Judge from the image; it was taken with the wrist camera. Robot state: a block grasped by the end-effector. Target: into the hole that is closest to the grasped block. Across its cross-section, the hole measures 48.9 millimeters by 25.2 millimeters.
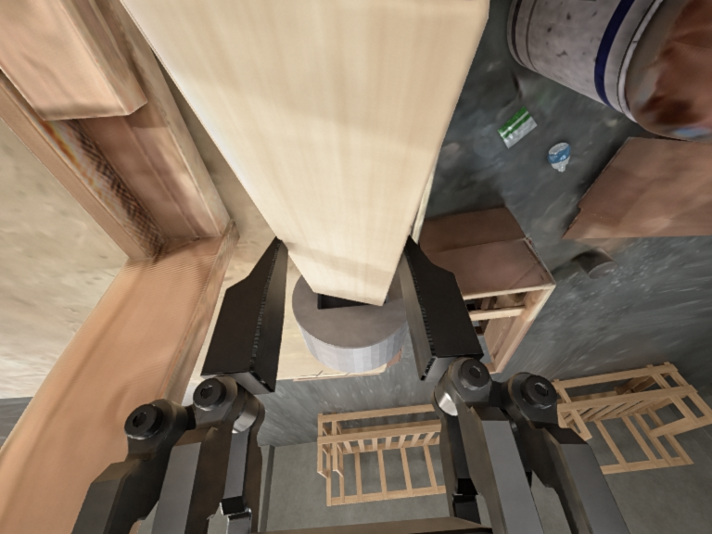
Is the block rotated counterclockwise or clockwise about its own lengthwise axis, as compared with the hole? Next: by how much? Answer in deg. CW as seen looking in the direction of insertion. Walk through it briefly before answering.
Across its leading end, its midline runs from (317, 276) to (385, 289)
Matched to the hole, that would run from (316, 286) to (385, 279)
So it's rolled about 18° clockwise
Final answer: Clockwise, 18°

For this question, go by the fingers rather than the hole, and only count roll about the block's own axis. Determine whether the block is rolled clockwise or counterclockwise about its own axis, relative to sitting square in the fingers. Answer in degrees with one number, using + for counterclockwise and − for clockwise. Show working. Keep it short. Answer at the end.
Across its leading end, its midline runs from (317, 276) to (385, 289)
Square in the fingers, that would run from (316, 285) to (385, 280)
So it's rolled about 16° clockwise
Final answer: -16

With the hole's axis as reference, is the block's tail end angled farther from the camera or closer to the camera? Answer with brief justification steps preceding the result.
Leading end at (351, 282)
50 mm back along its center line: (347, 254)
If it were straight, that would be at (345, 224)
The difference has a component of 24.7 px closer to the camera
At about 1.27 px/mm, that's 24.7 / 1.27 = 19.4 mm
Its tail end leans asin(19.4 / 50) = 23° that way, so its leading end points farther from the camera
Final answer: Closer

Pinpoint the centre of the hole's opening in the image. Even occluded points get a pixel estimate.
(352, 291)

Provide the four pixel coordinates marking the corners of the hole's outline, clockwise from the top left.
(317, 280), (384, 274), (389, 302), (317, 309)

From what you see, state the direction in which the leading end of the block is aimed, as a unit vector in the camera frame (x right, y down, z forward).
[0.02, 0.34, 0.94]

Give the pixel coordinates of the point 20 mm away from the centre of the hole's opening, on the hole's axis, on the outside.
(350, 272)

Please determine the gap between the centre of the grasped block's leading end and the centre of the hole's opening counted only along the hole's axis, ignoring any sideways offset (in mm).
9.7 mm

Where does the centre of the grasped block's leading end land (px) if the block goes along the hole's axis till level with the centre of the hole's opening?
(352, 291)

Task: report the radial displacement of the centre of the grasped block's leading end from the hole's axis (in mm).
0.2 mm
